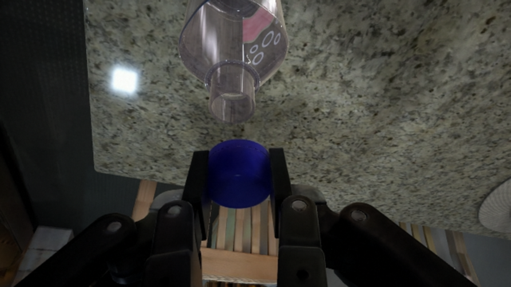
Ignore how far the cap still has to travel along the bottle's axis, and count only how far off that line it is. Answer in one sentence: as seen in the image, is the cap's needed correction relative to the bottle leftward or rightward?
Its needed correction is leftward.

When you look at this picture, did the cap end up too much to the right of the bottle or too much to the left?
right

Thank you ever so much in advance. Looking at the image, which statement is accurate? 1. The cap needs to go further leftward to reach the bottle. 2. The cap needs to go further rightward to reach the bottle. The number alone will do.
1

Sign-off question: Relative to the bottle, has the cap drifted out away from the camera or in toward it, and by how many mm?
Out away from the camera, 2.7 mm
